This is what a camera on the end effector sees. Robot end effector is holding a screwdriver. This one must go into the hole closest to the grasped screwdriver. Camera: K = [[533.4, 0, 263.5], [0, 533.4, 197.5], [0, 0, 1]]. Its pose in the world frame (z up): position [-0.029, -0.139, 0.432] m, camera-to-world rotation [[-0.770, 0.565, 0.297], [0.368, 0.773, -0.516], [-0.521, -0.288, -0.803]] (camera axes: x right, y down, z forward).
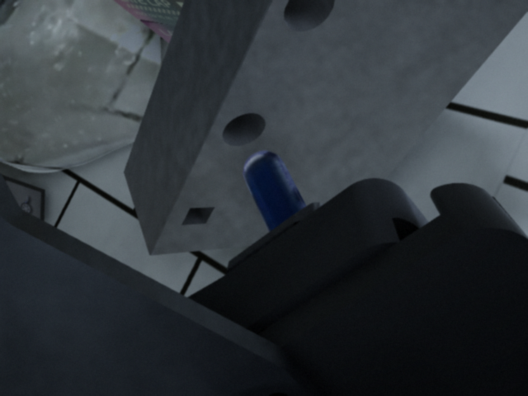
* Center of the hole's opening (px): (244, 130)
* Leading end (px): (258, 158)
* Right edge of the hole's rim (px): (264, 119)
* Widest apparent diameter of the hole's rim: 46 px
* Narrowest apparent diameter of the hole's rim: 29 px
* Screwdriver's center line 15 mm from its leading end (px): (274, 191)
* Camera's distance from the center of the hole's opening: 19.1 cm
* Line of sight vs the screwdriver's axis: 54°
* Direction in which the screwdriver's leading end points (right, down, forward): [-0.36, -0.76, 0.53]
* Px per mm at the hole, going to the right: 2.8
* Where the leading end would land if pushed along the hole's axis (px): (245, 133)
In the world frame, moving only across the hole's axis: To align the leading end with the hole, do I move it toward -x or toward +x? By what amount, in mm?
0.8 mm -x
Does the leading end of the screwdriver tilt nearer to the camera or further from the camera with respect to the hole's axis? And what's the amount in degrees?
1° further
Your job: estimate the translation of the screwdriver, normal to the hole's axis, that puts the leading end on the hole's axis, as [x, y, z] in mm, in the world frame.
[-0.8, 0.0, 2.0]
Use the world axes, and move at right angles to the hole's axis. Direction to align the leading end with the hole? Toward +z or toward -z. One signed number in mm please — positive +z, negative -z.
2.0
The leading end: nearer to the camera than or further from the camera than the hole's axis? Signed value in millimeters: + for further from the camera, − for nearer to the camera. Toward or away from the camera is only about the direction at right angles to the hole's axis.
2.1
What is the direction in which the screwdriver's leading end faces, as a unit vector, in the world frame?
[0.01, -1.00, -0.02]
